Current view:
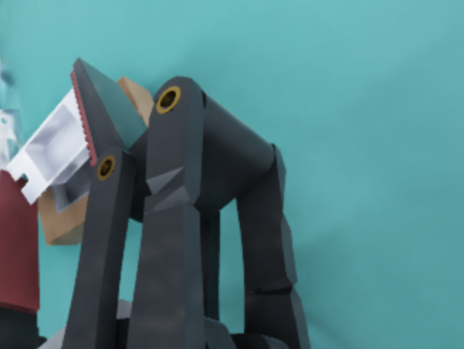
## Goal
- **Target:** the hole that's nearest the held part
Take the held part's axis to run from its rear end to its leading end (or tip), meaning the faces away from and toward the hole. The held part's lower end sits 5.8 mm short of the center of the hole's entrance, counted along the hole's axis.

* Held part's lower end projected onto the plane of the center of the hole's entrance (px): [80, 147]
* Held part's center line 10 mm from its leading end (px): [60, 144]
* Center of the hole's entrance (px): [75, 173]

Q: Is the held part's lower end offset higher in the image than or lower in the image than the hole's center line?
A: Higher

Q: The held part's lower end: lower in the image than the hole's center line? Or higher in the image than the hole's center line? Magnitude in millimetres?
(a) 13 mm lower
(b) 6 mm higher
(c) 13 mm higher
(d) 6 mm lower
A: c
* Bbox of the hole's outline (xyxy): [48, 134, 107, 210]

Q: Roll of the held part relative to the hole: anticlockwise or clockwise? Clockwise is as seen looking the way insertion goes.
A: Anticlockwise

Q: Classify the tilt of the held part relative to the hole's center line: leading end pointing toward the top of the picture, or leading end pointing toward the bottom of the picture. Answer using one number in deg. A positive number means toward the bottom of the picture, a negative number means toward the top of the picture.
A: -6

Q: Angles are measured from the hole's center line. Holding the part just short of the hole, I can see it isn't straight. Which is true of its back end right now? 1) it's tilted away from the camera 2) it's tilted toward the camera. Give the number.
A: 2

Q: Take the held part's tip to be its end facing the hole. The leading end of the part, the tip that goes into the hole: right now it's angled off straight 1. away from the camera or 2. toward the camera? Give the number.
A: 1
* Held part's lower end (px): [72, 145]
